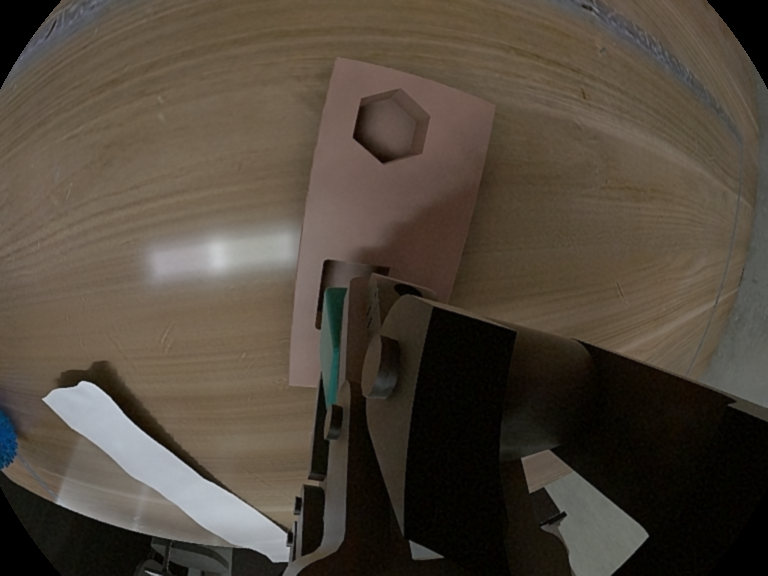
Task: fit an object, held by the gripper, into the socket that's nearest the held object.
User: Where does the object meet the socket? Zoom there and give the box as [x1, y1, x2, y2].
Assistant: [290, 240, 450, 400]
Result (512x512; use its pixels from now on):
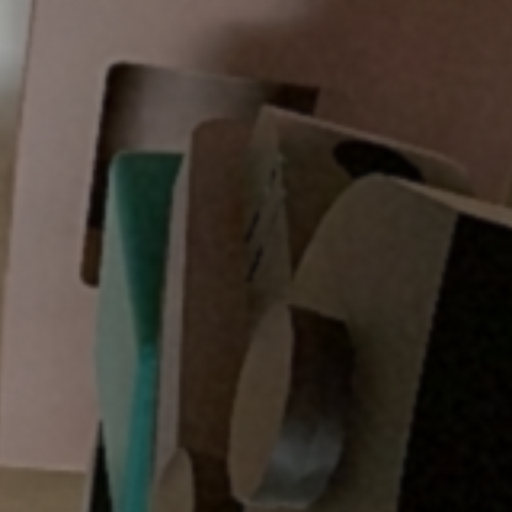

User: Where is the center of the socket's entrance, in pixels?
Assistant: (215,191)

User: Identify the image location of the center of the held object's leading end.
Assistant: (236,260)

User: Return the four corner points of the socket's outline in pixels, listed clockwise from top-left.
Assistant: (108,59), (359,93), (309,304), (78,285)

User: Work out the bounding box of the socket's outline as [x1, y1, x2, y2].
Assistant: [78, 59, 359, 304]

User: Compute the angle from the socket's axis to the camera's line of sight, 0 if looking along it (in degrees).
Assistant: 25°

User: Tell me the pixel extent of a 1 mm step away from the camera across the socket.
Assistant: 8.0

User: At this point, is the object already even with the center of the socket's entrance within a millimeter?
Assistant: No

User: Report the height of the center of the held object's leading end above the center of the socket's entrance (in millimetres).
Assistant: 16.1 mm

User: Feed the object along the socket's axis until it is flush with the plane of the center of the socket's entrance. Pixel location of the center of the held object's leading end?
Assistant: (215,192)

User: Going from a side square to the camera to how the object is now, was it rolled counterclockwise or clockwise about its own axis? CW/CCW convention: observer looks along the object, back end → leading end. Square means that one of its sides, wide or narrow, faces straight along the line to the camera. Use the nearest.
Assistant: Clockwise

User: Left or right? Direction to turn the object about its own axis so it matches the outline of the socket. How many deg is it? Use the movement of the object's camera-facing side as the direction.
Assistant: Right, 3°

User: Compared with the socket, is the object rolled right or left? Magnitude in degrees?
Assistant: Left, 3°

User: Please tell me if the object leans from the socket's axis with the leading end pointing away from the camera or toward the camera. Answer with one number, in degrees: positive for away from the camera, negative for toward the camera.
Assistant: -12
